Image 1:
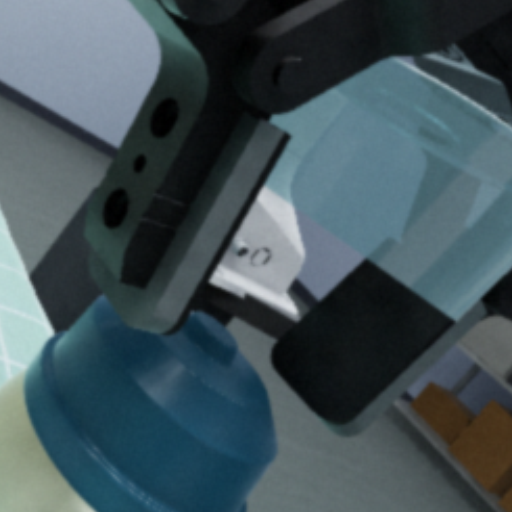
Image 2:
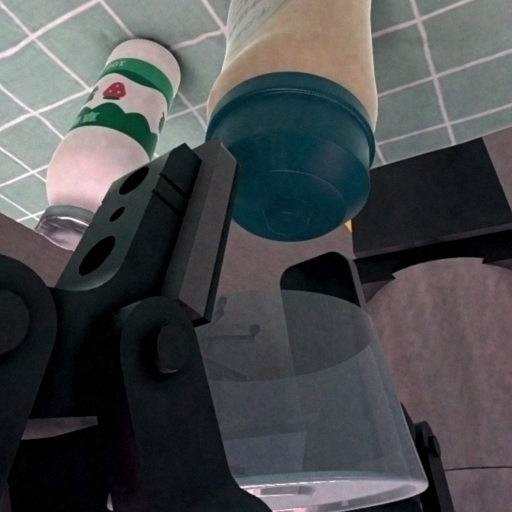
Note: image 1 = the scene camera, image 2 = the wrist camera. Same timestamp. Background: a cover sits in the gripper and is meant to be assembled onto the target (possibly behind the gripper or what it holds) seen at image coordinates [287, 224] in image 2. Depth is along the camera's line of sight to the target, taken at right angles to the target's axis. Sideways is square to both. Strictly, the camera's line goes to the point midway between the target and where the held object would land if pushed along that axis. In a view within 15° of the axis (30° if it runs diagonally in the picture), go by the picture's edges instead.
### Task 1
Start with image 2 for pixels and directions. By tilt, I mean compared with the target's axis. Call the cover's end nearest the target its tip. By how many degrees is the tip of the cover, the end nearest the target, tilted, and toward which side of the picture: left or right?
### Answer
5.5° to the left
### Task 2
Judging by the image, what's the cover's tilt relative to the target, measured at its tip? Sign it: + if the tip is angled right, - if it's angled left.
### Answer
-5.5°
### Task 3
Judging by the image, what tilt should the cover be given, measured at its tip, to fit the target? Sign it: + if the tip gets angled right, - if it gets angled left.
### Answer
5.5°
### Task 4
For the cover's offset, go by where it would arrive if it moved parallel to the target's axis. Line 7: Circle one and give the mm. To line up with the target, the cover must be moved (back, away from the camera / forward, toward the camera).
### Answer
Forward, toward the camera, 3 mm
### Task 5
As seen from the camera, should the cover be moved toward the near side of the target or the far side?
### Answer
near
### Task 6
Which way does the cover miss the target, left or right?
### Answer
left
